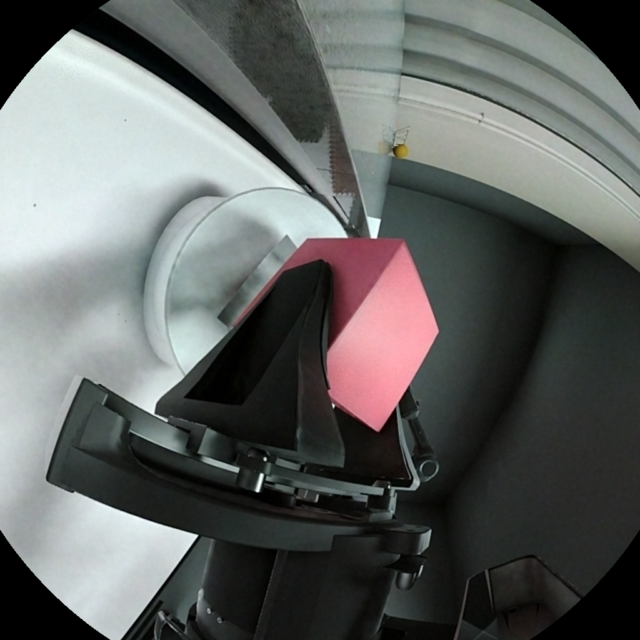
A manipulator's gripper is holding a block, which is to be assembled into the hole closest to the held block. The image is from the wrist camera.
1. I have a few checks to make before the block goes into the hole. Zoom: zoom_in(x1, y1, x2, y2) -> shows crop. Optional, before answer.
zoom_in(140, 140, 470, 470)
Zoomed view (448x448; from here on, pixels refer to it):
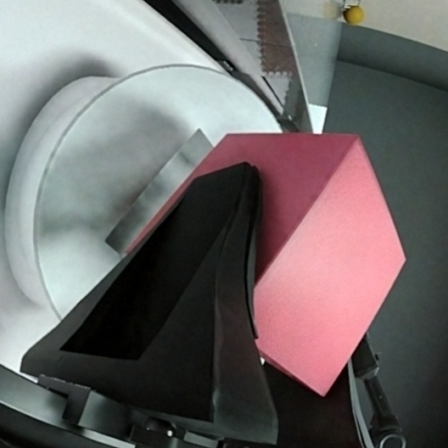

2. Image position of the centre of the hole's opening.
(196, 226)

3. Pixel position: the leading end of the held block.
(222, 237)

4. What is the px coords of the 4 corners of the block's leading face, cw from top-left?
(226, 132), (294, 226), (219, 330), (123, 252)

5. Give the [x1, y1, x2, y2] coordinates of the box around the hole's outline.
[103, 127, 264, 315]

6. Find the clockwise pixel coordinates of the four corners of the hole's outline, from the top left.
(199, 127), (264, 216), (195, 315), (103, 241)

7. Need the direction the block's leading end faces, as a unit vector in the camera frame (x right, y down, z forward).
[-0.63, -0.22, 0.75]

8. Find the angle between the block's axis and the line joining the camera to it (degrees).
38°

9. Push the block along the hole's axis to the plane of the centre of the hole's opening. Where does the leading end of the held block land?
(195, 229)

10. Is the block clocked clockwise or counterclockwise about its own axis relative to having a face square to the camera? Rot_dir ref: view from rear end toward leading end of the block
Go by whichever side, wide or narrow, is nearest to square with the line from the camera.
Clockwise

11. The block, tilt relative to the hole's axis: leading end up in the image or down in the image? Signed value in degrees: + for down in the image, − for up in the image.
-1

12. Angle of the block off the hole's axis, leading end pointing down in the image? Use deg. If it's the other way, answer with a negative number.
-1

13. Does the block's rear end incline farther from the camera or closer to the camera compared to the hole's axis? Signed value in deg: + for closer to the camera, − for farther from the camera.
+4

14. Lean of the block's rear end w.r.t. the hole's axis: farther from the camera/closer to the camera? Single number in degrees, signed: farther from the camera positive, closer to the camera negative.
-4
